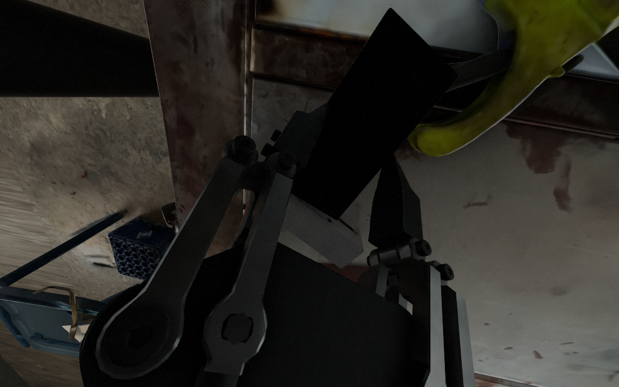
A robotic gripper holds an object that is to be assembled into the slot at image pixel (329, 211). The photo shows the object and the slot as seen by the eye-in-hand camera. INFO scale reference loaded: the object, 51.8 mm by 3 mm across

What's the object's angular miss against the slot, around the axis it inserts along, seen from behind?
5 degrees counterclockwise
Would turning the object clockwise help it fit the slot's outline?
Yes.
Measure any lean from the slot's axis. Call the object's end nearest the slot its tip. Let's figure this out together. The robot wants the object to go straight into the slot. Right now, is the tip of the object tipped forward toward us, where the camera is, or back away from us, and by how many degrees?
Forward toward us, 3 degrees.
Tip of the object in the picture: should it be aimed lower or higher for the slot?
higher
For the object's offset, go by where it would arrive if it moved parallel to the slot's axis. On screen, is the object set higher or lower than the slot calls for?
higher
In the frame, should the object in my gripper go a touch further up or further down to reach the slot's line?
down
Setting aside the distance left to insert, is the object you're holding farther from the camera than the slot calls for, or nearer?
Nearer
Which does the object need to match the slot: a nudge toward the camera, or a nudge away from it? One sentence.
It needs a nudge away from the camera.
